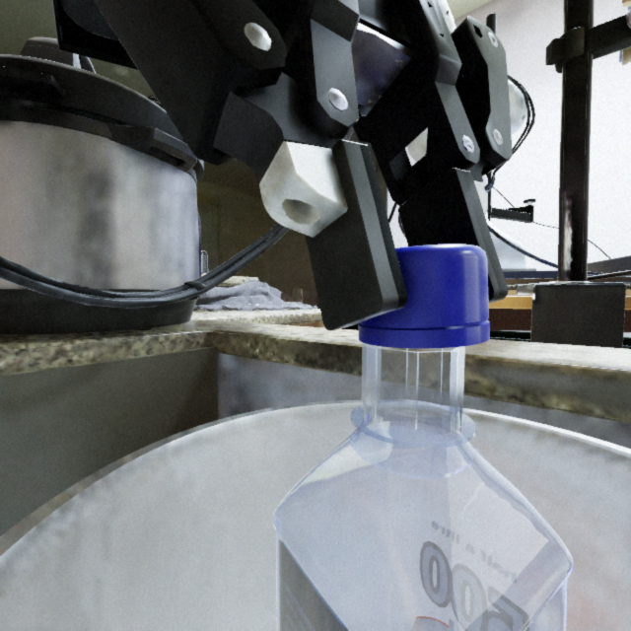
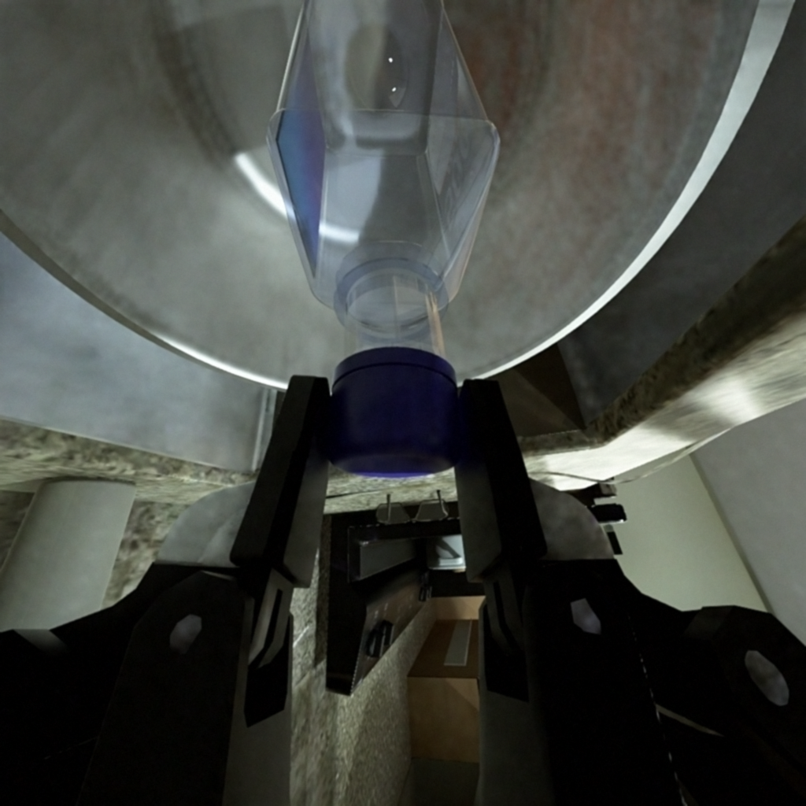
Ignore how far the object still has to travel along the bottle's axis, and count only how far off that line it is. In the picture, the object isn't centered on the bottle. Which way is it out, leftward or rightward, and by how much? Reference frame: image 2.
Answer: Leftward, 0.6 mm

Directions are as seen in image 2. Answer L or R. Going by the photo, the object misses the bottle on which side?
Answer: L

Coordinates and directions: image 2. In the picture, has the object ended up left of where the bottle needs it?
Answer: Yes

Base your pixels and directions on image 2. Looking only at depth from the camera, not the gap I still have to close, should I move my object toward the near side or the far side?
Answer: Toward the near side.

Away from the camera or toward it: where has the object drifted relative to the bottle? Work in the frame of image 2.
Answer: Away from it

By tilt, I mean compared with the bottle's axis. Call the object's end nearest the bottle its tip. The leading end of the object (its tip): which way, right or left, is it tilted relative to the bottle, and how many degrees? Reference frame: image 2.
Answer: Right, 3°

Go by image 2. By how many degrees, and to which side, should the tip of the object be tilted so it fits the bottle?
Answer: 3° to the left
